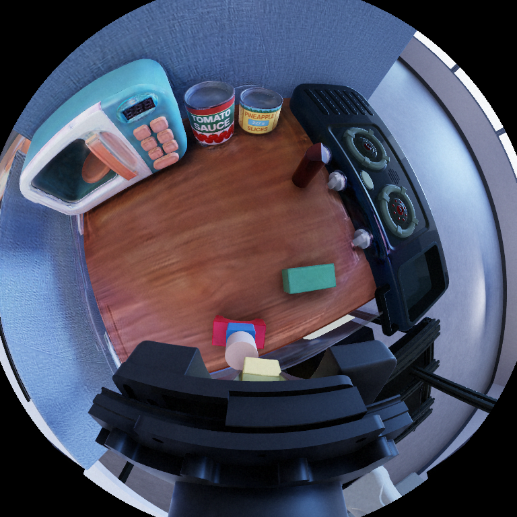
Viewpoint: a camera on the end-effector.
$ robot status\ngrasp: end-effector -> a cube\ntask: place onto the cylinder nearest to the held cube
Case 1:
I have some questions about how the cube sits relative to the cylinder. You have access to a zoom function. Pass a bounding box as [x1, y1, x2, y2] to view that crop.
[210, 320, 320, 430]
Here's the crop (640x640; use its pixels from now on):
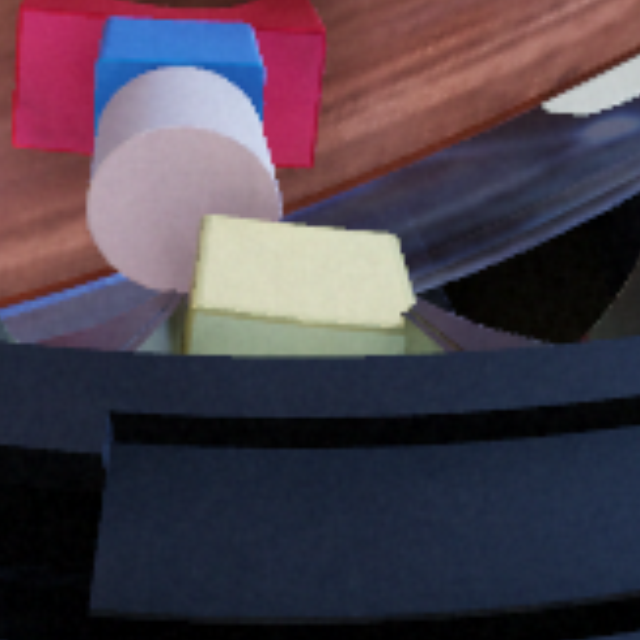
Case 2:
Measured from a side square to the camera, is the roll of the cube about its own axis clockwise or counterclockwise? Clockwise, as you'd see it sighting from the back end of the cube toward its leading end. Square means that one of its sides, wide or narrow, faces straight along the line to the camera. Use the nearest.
Clockwise
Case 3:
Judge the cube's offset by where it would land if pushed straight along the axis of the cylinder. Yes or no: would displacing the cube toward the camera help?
Yes
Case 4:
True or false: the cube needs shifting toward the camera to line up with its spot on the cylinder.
True
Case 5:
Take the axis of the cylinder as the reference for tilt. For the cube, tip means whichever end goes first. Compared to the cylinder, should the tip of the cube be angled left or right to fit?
Left.
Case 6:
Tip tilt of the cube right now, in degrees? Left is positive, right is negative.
-5.9°
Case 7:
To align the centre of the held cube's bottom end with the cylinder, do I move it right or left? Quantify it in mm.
Left, 12.4 mm
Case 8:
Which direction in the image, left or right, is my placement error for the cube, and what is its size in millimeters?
Right, 12.4 mm
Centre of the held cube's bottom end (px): [285, 310]
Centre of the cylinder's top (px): [184, 213]
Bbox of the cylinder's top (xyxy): [85, 125, 281, 295]
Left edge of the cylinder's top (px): [86, 223]
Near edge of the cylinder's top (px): [170, 125]
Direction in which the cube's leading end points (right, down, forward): [0.00, 0.07, 1.00]
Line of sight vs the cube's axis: 30.2°
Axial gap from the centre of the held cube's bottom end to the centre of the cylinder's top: 5.8 mm
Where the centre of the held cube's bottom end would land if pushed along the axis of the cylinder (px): [281, 293]
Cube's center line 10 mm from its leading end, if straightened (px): [293, 344]
